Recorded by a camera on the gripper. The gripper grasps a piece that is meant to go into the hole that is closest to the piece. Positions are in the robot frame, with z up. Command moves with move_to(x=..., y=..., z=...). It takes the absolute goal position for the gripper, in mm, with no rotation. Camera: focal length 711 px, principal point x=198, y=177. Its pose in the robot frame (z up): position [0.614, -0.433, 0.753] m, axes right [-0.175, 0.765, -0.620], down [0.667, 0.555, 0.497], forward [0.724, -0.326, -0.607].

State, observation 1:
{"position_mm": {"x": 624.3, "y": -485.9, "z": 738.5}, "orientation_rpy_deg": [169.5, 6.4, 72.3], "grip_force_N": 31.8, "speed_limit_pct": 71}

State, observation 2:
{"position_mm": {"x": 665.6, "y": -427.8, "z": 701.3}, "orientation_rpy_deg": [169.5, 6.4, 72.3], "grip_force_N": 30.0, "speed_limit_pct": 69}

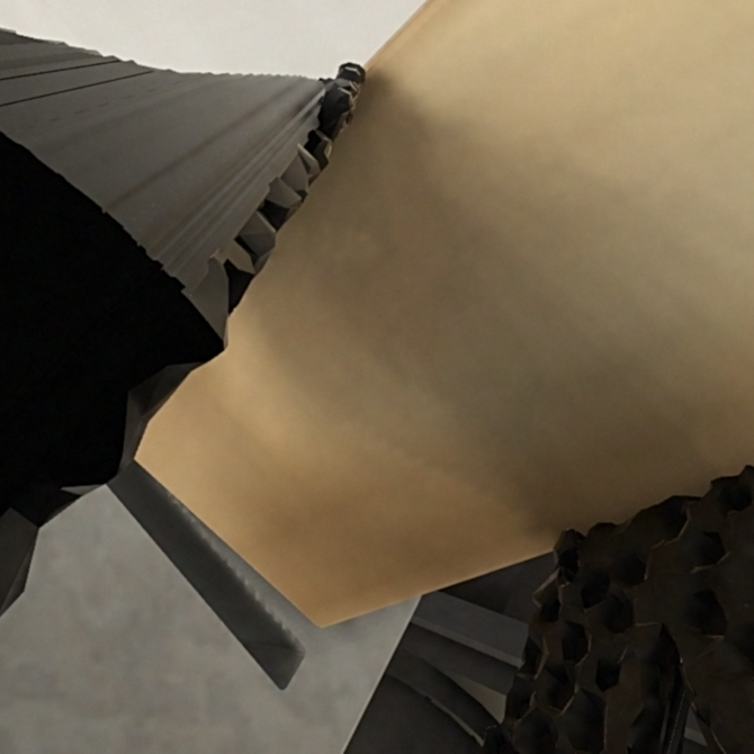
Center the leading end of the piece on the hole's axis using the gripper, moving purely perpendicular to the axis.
move_to(x=667.3, y=-422.9, z=703.5)

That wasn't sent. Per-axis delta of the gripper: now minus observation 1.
{"x": 41.3, "y": 58.1, "z": -37.2}

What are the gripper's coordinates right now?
{"x": 665.6, "y": -427.8, "z": 701.3}
